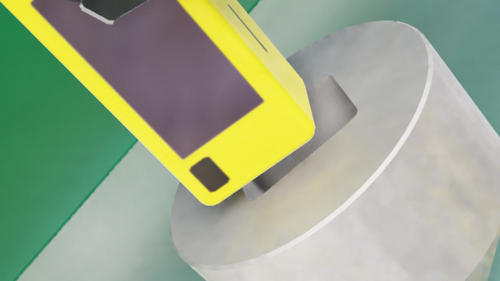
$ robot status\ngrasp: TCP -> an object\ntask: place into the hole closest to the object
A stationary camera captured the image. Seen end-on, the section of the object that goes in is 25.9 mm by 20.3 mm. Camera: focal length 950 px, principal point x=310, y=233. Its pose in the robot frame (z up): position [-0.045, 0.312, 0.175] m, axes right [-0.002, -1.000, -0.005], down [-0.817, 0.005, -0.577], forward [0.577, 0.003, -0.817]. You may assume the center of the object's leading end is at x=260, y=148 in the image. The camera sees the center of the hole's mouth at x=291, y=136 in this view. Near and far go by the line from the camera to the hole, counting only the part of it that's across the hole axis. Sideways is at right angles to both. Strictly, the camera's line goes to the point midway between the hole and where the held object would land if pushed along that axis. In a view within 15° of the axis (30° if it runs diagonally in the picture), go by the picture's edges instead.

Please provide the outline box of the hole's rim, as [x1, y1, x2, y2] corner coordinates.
[229, 72, 360, 205]
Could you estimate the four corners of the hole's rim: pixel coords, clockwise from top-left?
x=229, y=157, x=329, y=72, x=360, y=113, x=249, y=205
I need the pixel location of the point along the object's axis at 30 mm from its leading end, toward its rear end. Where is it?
x=155, y=31
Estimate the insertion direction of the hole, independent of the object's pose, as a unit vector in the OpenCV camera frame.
[0.59, 0.61, 0.53]
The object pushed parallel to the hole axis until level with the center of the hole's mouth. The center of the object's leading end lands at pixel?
x=273, y=162
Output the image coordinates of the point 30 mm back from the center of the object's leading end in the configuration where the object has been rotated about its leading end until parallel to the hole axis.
x=152, y=34
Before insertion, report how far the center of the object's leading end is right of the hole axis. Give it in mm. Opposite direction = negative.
-5.8
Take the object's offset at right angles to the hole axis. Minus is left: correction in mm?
5.8 mm
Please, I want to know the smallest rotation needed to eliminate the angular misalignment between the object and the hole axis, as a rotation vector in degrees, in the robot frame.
[-1, -1, 1]
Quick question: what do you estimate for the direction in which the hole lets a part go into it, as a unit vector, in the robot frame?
[-0.19, -0.59, -0.79]
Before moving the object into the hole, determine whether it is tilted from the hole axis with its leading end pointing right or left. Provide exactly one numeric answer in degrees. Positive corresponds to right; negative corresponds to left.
-1
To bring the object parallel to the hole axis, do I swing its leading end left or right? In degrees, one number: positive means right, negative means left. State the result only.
1
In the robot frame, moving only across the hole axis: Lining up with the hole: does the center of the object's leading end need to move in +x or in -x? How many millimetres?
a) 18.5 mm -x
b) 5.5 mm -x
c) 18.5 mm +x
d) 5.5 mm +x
d
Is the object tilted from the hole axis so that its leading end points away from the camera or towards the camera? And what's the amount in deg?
Towards, 1°
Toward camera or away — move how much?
2.8 mm away from the camera.
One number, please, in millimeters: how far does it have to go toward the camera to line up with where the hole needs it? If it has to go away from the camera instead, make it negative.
-2.8 mm
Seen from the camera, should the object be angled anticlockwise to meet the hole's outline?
Yes
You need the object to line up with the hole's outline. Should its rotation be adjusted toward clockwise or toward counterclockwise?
It should be adjusted toward counterclockwise.
